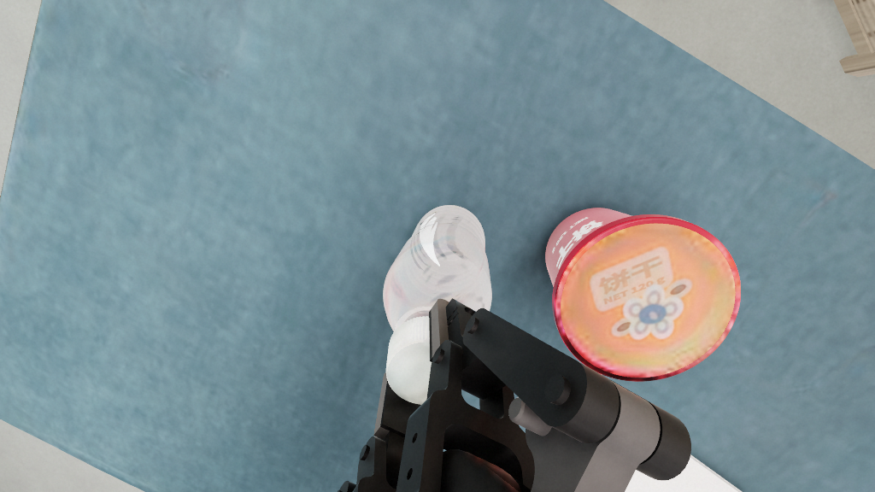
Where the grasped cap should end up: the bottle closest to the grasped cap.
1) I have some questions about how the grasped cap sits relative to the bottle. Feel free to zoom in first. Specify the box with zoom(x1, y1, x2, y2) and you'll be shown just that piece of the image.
zoom(370, 270, 520, 420)
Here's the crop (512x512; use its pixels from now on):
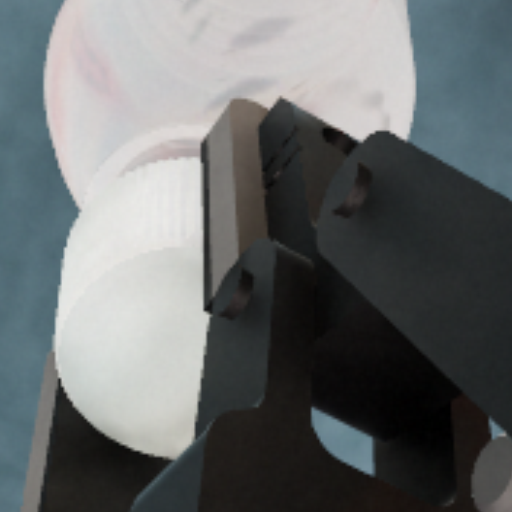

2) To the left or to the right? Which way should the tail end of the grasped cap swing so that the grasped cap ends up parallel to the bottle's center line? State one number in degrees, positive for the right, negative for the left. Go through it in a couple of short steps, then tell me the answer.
Leading end at [191, 265]
10 mm back along its center line: [191, 315]
If it were straight, that would be at [182, 307]
The difference has a component of 10.7 px to the right
At about 8.2 px/mm, that's 10.7 / 8.2 = 1.3 mm
Its tail end leans asin(1.3 / 10) = 7° that way, so its leading end points to the left
=> -7

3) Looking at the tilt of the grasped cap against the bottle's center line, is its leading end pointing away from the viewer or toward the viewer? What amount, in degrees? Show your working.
If it were straight, the grasped cap would be seen about 31° from end-on
It's seen about 36° from end-on
Its tail end leans 36 - 31 = 5° away from the viewer, so its leading end points toward the viewer
=> 5° toward

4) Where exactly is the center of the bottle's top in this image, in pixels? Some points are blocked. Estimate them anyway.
[195, 236]

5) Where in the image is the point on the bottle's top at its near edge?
[219, 129]

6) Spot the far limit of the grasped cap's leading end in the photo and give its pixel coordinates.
[168, 366]

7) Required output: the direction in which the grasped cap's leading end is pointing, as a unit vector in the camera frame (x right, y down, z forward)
[-0.03, -0.37, 0.93]

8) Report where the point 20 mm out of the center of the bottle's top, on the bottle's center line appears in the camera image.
[177, 318]

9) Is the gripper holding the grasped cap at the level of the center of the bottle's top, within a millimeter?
no

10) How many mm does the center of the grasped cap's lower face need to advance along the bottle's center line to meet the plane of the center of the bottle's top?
8.3 mm

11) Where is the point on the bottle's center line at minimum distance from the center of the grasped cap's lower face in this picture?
[188, 268]

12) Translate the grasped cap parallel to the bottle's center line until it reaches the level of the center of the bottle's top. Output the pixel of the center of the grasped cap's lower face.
[198, 233]
